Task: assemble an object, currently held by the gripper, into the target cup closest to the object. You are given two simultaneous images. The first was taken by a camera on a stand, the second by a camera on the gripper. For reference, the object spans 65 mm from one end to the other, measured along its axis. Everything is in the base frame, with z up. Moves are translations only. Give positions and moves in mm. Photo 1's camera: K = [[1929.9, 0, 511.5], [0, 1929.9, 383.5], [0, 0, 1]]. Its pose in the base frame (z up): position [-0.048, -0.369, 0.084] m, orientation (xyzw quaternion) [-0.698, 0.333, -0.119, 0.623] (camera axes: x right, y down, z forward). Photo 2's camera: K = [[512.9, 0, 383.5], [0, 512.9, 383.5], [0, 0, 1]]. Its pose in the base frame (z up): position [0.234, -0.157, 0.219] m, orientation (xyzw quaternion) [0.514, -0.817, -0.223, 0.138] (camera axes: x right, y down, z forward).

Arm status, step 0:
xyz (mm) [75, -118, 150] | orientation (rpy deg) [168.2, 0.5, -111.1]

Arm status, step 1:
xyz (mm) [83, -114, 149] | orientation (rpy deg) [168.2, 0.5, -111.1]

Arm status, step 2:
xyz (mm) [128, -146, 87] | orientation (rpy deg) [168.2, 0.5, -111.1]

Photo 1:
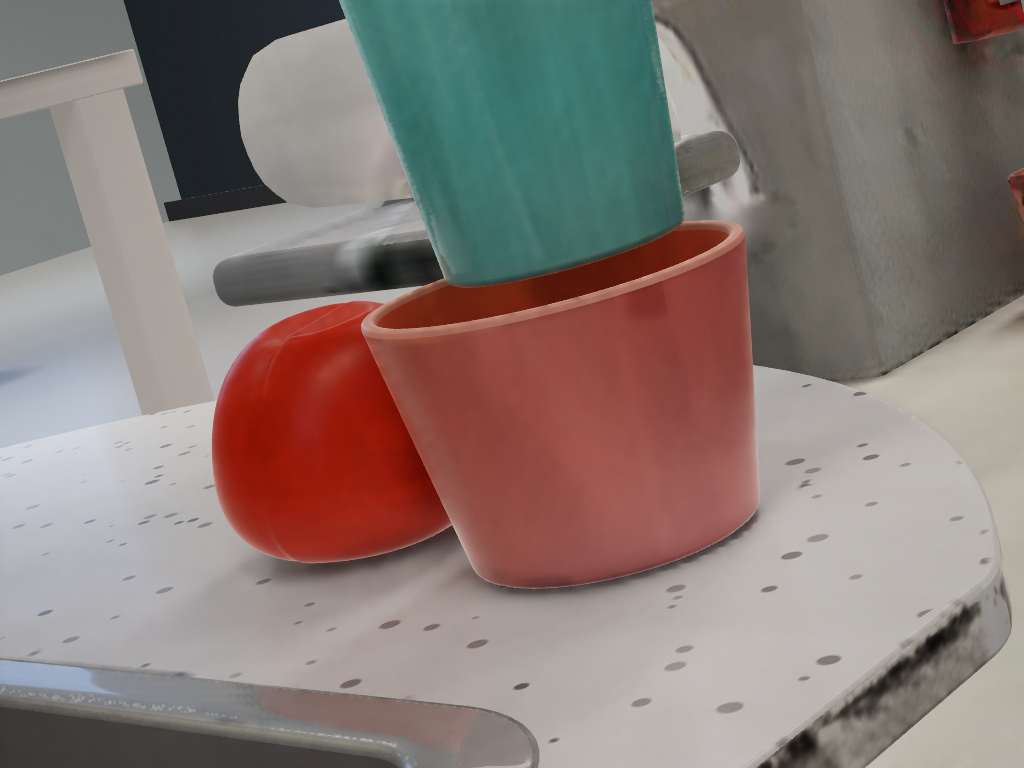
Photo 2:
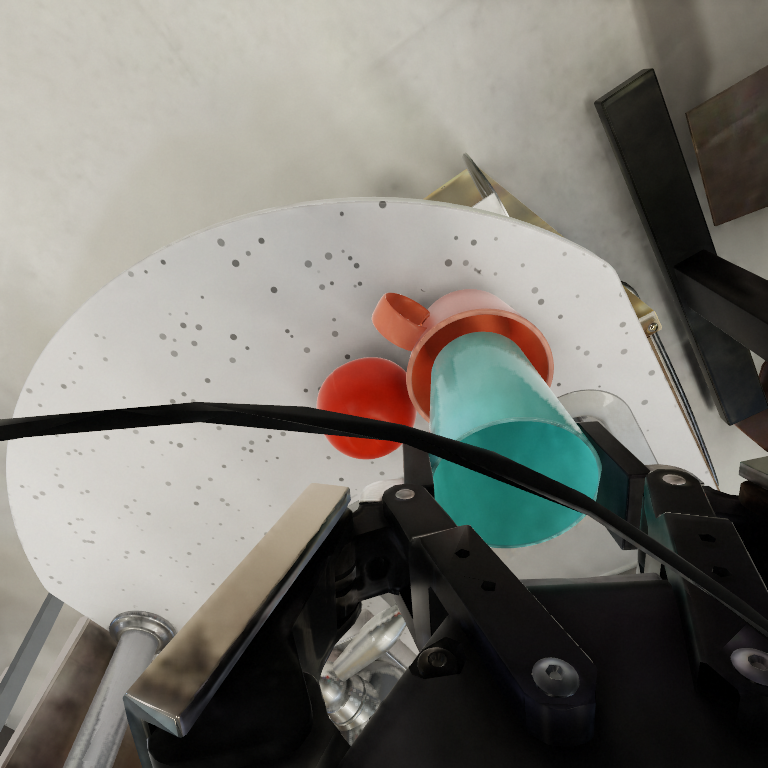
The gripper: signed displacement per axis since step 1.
[45, -32, -62]
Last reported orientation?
[168.2, 0.5, -111.1]
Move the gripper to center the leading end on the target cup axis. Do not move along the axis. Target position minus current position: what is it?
[-4, 0, 0]
